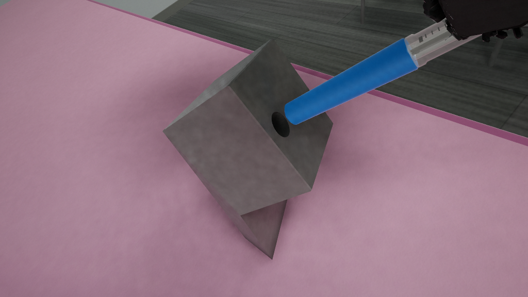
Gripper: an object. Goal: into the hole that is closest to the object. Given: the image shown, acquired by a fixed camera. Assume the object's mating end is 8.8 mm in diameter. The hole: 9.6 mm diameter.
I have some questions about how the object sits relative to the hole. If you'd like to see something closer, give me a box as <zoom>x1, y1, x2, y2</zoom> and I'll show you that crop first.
<zoom>240, 40, 380, 180</zoom>
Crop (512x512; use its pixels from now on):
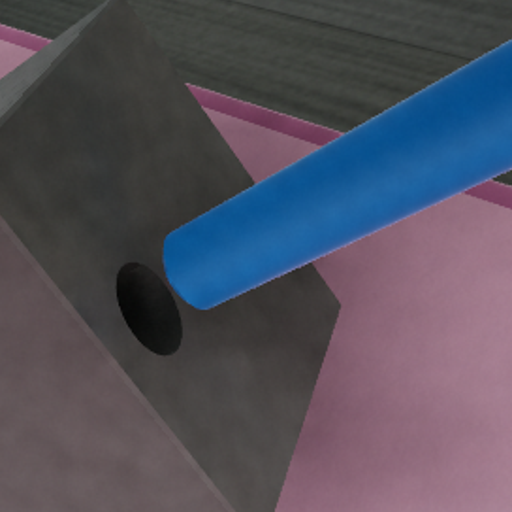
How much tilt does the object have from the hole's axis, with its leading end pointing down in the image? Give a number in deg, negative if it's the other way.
-1
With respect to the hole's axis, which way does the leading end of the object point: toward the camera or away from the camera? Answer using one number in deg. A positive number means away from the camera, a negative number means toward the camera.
-1
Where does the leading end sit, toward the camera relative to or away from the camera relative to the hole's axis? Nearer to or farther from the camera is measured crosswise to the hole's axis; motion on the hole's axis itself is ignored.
toward
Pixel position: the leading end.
(183, 274)
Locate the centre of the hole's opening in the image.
(149, 308)
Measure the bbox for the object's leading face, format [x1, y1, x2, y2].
[156, 235, 209, 313]
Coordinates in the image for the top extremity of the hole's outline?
(126, 263)
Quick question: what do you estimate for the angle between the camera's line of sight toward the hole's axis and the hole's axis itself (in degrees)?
59°
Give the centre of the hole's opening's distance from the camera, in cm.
11.7 cm
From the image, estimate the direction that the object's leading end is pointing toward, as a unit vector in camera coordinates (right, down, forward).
[-0.74, 0.35, 0.57]
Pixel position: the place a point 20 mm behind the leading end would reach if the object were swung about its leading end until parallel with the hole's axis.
(371, 173)
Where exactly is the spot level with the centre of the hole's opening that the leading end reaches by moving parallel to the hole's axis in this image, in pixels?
(140, 297)
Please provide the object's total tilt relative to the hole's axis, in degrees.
1°
